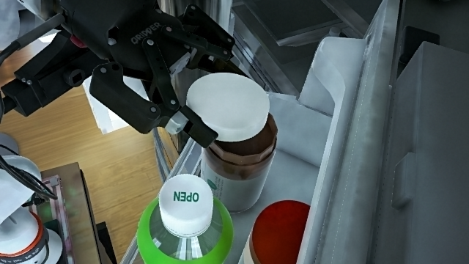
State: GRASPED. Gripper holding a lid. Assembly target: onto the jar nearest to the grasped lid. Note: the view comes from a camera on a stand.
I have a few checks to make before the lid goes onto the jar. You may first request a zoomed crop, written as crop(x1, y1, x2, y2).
crop(150, 40, 340, 230)
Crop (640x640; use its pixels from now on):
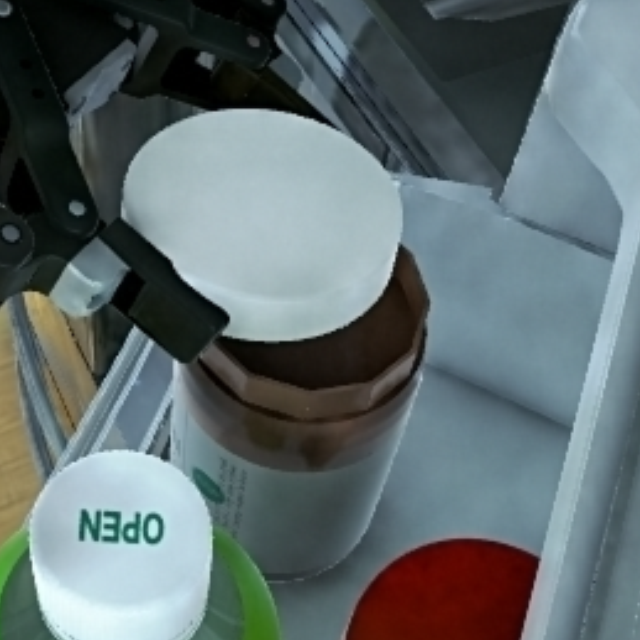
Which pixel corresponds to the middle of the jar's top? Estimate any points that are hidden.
(311, 292)
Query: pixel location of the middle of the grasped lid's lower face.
(258, 238)
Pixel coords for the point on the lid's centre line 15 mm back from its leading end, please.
(265, 197)
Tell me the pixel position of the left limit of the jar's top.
(192, 272)
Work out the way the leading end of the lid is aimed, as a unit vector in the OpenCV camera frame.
[-0.13, 0.67, 0.73]
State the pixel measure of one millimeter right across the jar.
3.6
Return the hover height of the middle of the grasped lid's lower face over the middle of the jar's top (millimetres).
15 mm
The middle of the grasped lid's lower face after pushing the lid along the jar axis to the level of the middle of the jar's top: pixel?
(254, 271)
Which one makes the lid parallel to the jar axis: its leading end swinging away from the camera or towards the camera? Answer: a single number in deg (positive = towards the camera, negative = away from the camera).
-7
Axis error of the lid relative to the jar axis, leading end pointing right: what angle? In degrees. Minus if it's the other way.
-1
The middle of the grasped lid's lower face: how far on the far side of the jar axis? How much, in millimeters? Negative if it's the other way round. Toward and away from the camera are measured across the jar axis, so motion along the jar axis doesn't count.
+4
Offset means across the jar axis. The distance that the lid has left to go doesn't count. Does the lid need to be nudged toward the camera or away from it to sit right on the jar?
Toward it
